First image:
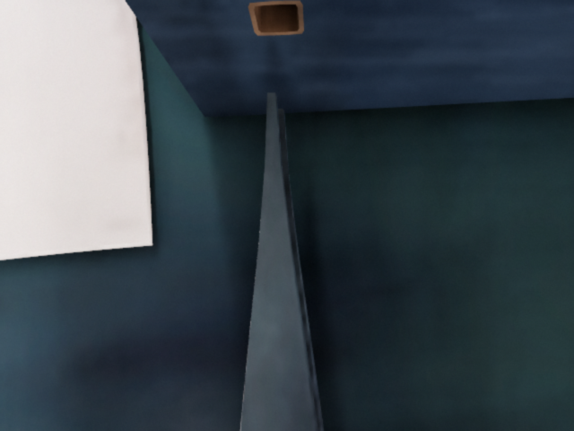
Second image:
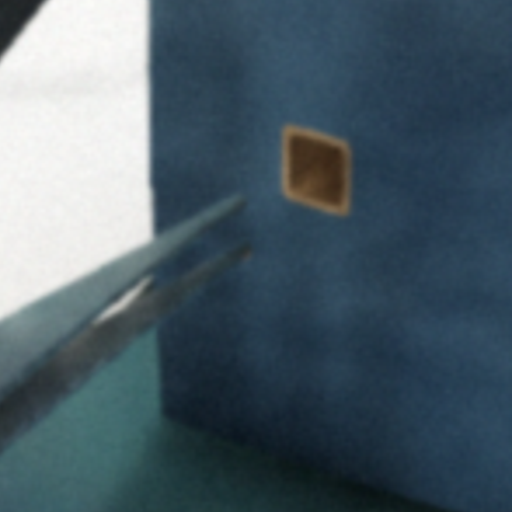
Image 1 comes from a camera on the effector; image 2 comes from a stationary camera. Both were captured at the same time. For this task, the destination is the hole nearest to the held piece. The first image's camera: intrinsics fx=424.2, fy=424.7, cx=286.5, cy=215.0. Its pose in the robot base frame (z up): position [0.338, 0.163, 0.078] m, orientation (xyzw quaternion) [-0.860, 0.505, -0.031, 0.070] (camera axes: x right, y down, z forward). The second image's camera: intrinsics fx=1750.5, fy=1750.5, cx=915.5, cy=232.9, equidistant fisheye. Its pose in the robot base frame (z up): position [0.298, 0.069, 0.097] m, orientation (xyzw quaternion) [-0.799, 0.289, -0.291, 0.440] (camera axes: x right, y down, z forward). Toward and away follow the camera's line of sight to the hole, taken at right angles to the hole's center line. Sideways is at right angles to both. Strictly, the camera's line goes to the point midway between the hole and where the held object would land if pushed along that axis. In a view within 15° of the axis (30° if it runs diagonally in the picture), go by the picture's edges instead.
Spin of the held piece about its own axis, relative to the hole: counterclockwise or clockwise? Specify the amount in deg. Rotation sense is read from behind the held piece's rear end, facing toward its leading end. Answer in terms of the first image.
counterclockwise, 9 degrees
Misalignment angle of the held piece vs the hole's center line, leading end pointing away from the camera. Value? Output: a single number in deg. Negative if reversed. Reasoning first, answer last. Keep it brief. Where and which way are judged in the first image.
Leading end at [276, 102]
30 mm back along its center line: [280, 365]
If it were straight, that would be at [283, 361]
The difference has a component of 5.1 px towards the camera
At about 1.8 px/mm, that's 5.1 / 1.8 = 2.8 mm
Its rear end leans asin(2.8 / 30) = 5° that way, so its leading end points away from the camera
So: +5
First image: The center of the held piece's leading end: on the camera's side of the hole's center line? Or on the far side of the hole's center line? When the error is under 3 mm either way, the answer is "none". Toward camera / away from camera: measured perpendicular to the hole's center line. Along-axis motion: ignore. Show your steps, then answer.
The first image: leading end at [276, 102], hole at [277, 19]
The second image: leading end at [244, 223], hole at [316, 170]
Let g be the gap along the axis, d the offset away from the first image's camera, and s the offset to the right in the first image
s ≈ -0.4 mm
In the first image it looks 9.0 mm out along the axis: 0.83 g + 0.55 d = 9.0
In the second image it looks -0.2 mm across the axis (down is positive): 0.65 d + 0.76 s = -0.2
Solving: g = 10.7 mm, d = 0.2 mm
So: none
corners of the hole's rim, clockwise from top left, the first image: [253, 6], [297, 3], [299, 31], [259, 33]
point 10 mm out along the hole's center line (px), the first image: [279, 95]
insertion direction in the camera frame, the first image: [-0.03, -0.99, 0.15]
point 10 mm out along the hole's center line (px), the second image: [254, 219]
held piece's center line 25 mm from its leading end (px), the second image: [53, 344]
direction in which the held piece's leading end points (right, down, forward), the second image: [0.19, -0.32, 0.93]
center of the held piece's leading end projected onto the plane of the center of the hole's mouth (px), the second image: [311, 171]
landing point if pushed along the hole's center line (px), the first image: [274, 20]
